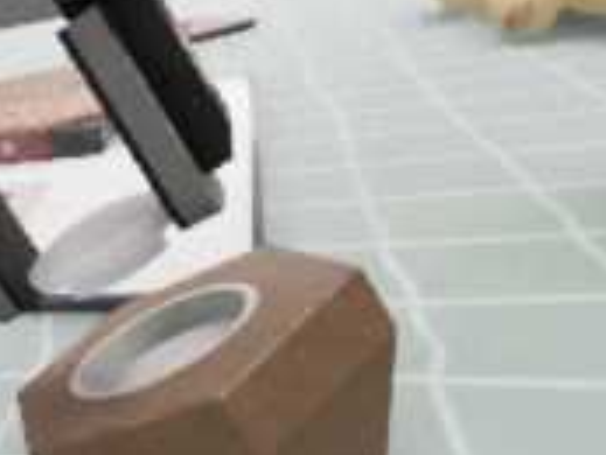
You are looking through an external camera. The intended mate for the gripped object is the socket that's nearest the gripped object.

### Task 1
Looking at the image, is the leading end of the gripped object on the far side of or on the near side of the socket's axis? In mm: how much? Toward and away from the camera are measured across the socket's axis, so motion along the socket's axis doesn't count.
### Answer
Near side, 2.7 mm
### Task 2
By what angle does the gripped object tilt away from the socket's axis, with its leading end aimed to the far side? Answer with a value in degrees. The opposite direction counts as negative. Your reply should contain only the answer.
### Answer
-1
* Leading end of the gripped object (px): (119, 269)
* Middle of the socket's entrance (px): (157, 339)
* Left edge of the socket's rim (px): (78, 382)
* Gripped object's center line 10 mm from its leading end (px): (90, 223)
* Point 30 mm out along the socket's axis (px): (72, 205)
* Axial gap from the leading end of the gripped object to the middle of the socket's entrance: 15.9 mm
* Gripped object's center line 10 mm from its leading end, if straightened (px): (90, 223)
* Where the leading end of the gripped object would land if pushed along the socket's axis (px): (165, 340)
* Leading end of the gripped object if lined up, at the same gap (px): (113, 269)
